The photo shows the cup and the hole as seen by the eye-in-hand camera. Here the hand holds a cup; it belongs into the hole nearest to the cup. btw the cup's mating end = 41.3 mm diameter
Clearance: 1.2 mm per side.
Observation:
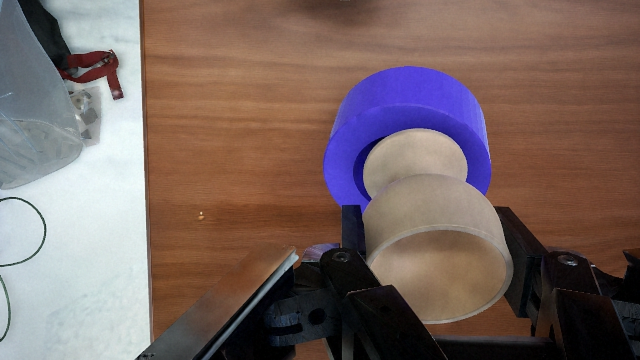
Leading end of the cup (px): (413, 170)
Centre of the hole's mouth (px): (403, 176)
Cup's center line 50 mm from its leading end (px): (432, 261)
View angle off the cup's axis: 37°
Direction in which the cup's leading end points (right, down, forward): [0.04, -0.61, 0.79]
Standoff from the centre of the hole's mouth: 4.3 mm
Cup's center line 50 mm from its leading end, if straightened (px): (407, 263)
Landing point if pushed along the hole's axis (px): (414, 163)
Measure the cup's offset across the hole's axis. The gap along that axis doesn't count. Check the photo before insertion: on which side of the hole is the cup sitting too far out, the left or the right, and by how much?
The right, 3.9 mm
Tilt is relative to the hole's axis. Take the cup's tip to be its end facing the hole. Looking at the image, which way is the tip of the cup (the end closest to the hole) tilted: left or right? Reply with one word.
left
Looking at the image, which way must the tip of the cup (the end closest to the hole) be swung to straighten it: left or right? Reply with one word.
right
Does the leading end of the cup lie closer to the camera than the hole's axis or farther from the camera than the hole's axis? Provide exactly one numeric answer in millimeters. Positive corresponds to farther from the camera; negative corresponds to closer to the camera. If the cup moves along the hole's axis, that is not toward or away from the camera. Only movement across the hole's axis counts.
-7.1
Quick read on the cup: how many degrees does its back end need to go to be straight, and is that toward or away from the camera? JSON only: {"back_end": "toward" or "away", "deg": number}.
{"back_end": "away", "deg": 2}
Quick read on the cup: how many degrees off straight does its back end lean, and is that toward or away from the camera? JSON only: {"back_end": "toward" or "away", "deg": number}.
{"back_end": "toward", "deg": 2}
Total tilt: 9°
